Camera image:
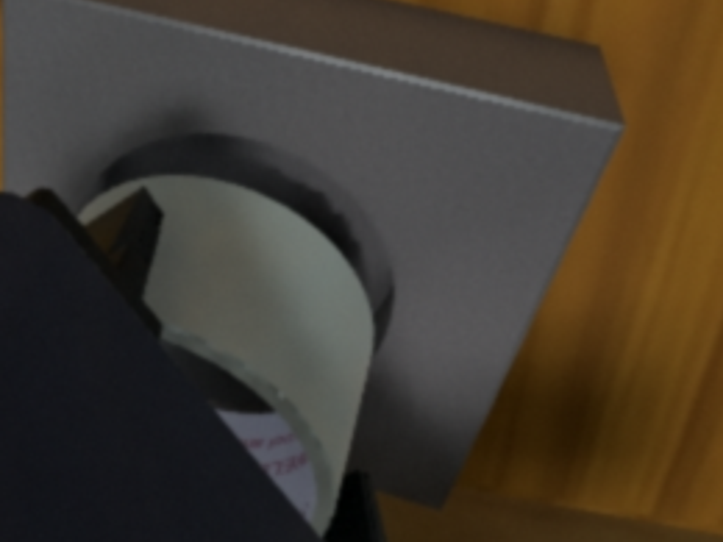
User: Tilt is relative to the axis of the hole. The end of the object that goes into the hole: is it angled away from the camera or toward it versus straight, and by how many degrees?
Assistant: Toward the camera, 5°
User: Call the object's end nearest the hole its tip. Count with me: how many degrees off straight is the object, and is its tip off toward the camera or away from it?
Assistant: 5 degrees, toward the camera.
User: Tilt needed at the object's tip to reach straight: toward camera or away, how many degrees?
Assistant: Away, 5°
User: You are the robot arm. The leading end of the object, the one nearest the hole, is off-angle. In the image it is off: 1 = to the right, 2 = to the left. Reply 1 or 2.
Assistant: 1
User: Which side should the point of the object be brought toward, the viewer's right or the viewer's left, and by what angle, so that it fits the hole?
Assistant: The viewer's left, 2°
